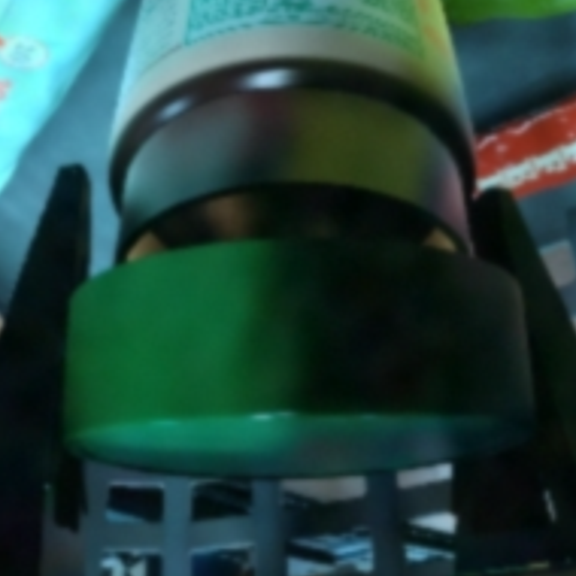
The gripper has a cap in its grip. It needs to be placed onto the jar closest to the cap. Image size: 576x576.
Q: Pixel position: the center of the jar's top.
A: [294, 297]
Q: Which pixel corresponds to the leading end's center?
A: [295, 322]
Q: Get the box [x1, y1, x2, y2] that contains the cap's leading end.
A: [69, 236, 520, 373]
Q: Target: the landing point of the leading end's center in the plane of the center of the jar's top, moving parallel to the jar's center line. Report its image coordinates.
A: [294, 276]
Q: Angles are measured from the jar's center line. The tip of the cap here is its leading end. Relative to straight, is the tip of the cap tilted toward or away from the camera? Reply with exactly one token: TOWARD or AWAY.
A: TOWARD
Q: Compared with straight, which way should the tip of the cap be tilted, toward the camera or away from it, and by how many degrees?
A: Away from the camera, 13.2°
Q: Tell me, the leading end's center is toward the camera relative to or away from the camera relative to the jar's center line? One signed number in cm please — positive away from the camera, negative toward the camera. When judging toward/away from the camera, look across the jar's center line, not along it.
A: -0.63
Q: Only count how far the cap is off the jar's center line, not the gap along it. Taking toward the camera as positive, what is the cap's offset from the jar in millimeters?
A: 6.3 mm
